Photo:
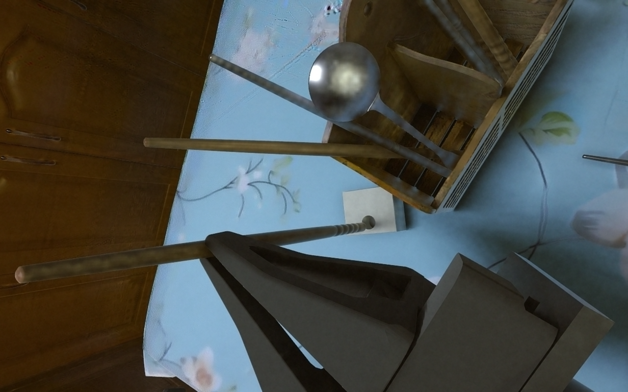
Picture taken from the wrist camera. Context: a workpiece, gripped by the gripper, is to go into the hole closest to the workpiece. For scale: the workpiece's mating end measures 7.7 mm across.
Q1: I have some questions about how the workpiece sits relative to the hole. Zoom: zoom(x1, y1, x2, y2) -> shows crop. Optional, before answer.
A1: zoom(310, 170, 410, 270)
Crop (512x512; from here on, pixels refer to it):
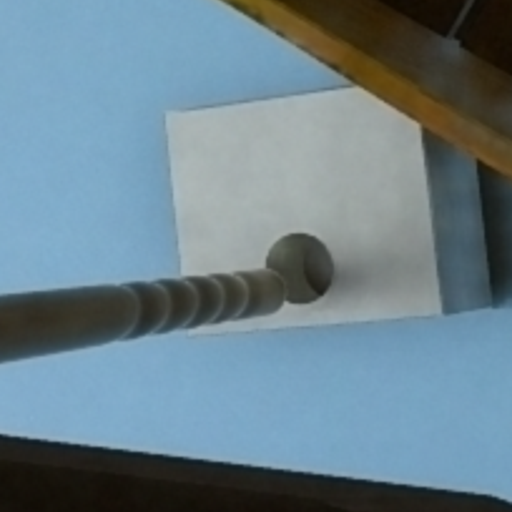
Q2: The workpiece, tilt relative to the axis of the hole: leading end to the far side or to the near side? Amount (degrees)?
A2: Far side, 1°
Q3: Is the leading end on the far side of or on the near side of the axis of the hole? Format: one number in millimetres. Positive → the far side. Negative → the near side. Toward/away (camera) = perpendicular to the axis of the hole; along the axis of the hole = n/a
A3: +2.0
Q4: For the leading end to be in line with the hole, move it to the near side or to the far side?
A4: Near side
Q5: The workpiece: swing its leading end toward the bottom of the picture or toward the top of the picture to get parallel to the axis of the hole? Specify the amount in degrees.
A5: Down, 1°
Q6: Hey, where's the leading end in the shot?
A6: [265, 291]
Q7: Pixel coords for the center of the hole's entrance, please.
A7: [299, 268]
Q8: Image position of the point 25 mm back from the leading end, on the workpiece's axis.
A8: [213, 298]
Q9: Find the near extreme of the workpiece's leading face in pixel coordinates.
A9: [288, 289]
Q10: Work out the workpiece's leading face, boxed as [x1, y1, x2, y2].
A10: [243, 268, 288, 315]
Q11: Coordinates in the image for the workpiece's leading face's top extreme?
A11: [263, 268]
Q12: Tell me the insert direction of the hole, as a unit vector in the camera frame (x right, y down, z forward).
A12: [0.46, 0.05, 0.89]
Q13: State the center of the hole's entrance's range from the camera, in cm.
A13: 30.6 cm
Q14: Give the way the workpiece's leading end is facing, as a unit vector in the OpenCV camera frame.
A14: [0.44, 0.04, 0.90]
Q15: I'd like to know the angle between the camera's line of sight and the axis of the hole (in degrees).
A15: 18°
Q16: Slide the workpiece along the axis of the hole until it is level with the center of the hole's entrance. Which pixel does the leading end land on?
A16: [289, 289]
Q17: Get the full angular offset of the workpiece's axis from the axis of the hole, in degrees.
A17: 1°
